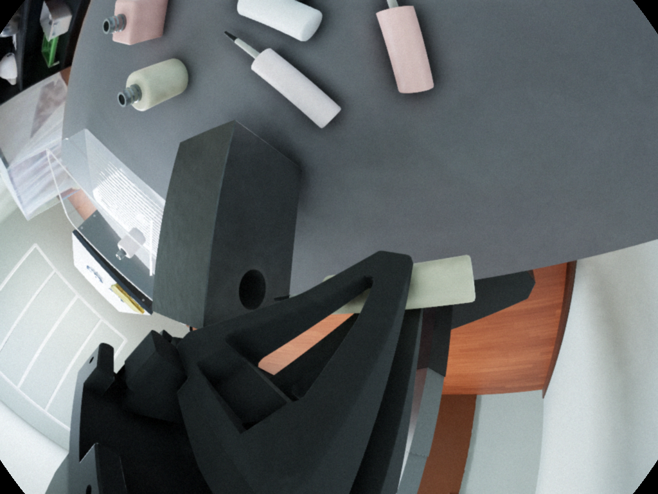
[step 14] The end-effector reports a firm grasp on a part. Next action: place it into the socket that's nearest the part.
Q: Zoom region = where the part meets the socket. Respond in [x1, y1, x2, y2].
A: [160, 170, 420, 430]
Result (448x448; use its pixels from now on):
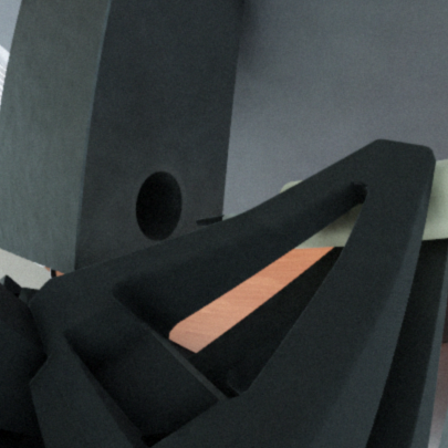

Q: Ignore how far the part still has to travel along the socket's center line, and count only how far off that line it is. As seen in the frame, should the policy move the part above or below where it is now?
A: Above

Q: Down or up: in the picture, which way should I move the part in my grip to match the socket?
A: up

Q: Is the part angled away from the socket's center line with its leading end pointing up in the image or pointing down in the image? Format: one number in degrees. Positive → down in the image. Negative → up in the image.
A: 9

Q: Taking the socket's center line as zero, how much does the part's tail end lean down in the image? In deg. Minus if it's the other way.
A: -9

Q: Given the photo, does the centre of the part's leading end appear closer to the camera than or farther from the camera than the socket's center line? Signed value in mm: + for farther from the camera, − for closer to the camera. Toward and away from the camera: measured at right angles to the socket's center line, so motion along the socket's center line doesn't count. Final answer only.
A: -4

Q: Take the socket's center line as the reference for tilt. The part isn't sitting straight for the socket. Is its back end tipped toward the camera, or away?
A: Toward
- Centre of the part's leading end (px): [197, 222]
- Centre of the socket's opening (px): [160, 206]
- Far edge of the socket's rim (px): [181, 209]
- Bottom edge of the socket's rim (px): [155, 241]
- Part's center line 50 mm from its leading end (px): [370, 207]
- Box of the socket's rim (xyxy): [135, 171, 182, 241]
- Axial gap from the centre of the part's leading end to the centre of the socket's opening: 17 mm
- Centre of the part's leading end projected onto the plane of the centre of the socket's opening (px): [150, 215]
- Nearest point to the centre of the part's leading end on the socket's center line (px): [206, 212]
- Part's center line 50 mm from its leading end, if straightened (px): [378, 244]
